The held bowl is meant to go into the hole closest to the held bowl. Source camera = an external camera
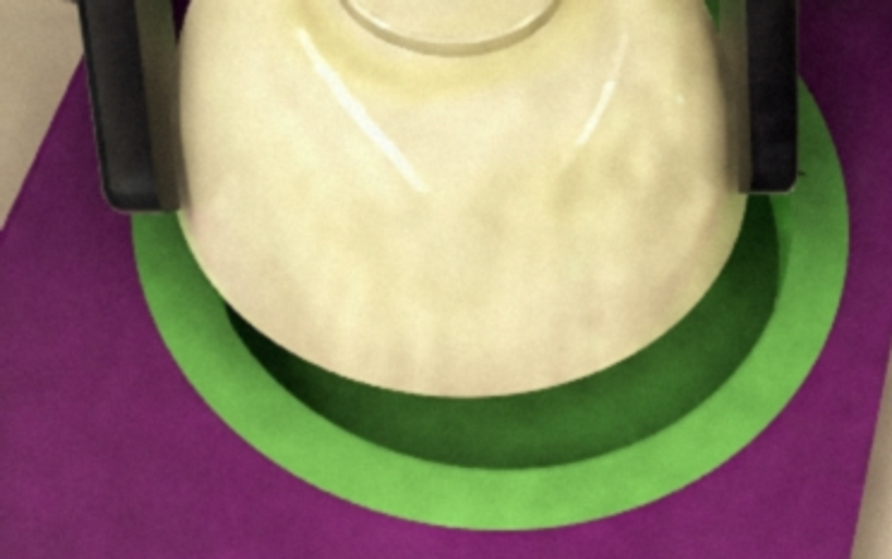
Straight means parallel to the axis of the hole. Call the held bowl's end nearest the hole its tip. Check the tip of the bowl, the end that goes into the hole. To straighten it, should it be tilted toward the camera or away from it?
Away from it
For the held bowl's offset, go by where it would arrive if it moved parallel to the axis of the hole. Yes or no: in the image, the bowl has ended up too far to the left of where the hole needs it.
Yes
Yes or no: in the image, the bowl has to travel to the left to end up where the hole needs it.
No
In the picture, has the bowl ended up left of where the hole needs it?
Yes
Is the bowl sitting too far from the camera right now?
Yes
